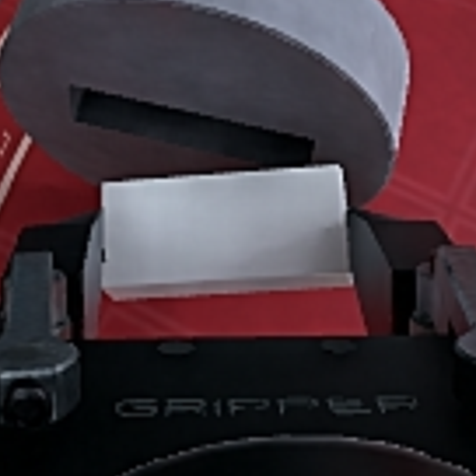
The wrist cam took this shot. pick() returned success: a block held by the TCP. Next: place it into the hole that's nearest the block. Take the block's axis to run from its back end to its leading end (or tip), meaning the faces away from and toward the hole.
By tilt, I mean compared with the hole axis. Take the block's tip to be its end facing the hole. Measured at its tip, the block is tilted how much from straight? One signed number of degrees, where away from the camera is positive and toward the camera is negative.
-7.8°
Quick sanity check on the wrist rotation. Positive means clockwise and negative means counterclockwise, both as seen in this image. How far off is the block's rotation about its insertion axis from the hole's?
-10.4°
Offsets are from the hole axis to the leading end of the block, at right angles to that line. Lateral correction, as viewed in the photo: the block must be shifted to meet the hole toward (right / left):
Left
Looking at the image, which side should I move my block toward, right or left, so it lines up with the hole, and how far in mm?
Left, 9.8 mm
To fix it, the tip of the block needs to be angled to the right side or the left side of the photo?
It needs to be angled to the right side.
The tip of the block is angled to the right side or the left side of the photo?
It is angled to the left side.
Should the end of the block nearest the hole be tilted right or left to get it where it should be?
right
